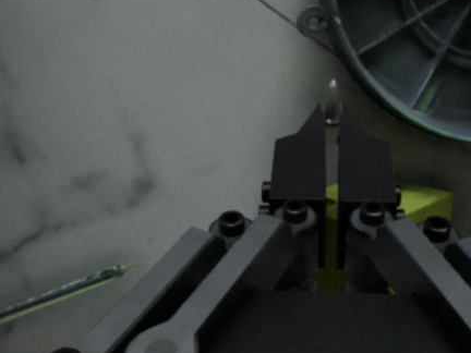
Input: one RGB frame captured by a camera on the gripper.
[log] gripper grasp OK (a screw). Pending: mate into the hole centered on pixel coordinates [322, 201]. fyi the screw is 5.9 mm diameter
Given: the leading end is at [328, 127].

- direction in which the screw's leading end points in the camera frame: [-0.10, 0.99, 0.14]
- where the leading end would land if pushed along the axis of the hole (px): [323, 194]
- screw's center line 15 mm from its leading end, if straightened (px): [332, 79]

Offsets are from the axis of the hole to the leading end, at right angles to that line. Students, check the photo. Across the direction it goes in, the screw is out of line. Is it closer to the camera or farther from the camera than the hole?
Farther

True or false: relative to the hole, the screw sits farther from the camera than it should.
True
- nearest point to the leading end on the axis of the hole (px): [327, 132]
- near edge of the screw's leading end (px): [328, 129]

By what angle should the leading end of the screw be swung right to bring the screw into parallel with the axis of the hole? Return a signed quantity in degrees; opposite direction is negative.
2
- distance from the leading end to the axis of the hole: 0.0081 m
